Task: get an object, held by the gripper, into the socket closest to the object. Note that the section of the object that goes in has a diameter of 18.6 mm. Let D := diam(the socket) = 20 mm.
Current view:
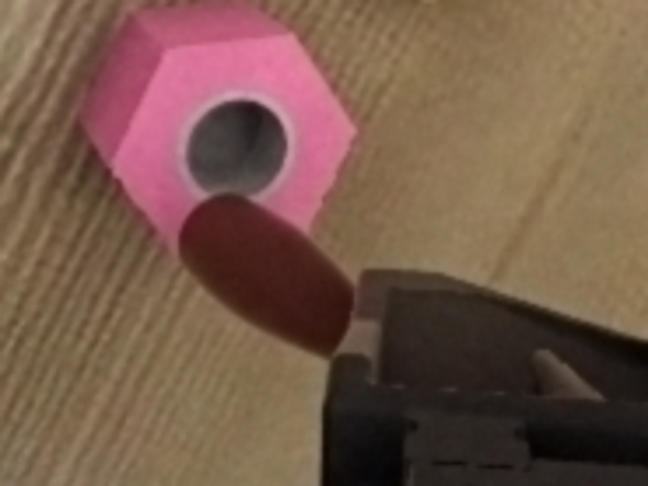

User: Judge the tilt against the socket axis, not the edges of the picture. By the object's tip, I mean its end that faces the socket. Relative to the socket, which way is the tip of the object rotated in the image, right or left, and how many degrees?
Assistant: Left, 10 degrees

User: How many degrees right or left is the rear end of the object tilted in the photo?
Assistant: 10° right.

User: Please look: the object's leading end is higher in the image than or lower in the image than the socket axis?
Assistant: lower

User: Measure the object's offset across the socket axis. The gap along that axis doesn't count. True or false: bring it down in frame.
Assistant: False
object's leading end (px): (219, 237)
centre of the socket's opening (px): (237, 150)
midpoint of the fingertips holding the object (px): (401, 333)
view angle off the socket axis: 24°
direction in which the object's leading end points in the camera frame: [-0.47, -0.23, 0.85]
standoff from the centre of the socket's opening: 12.8 mm
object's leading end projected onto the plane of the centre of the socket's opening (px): (201, 212)
